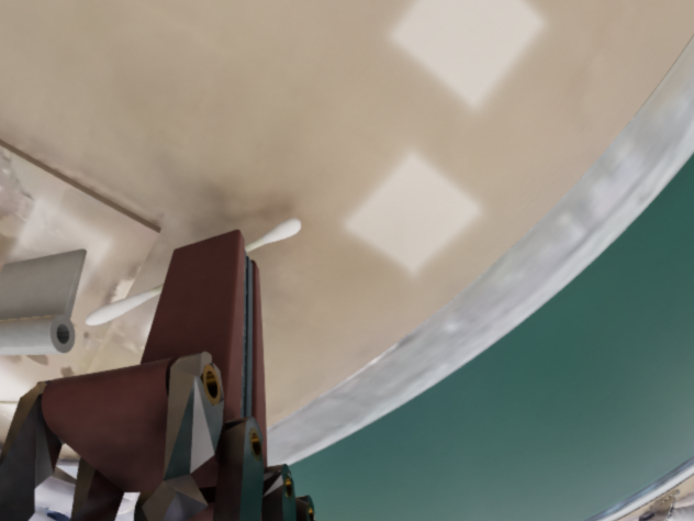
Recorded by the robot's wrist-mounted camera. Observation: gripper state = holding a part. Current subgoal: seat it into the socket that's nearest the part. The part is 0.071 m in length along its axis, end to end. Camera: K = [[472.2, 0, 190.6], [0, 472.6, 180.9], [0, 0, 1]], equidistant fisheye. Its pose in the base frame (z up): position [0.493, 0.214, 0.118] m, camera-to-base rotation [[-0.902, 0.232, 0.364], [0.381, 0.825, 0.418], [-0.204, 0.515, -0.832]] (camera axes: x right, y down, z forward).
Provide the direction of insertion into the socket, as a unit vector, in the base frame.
[1.00, 0.00, 0.00]
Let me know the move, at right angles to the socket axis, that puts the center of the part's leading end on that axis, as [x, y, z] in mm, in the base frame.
[0.0, 1.2, 3.1]
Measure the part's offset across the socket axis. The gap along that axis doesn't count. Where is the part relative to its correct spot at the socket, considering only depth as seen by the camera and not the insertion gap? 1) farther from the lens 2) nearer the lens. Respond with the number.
1
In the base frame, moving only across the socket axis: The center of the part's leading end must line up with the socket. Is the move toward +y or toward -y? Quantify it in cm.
0.12 cm +y
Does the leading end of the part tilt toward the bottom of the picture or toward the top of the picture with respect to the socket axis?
Down
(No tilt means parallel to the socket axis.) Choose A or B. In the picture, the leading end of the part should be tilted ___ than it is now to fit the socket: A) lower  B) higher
B
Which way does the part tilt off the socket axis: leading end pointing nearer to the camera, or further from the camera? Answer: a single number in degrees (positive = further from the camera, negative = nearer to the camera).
-15
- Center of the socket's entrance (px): (63, 334)
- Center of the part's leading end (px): (86, 322)
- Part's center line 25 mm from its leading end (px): (158, 289)
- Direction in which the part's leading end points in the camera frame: [-0.90, 0.44, 0.04]
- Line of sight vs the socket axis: 50 degrees
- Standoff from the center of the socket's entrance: 0.86 cm
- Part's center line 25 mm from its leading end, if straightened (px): (157, 314)
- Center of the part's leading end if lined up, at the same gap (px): (84, 332)
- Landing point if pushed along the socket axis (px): (64, 324)
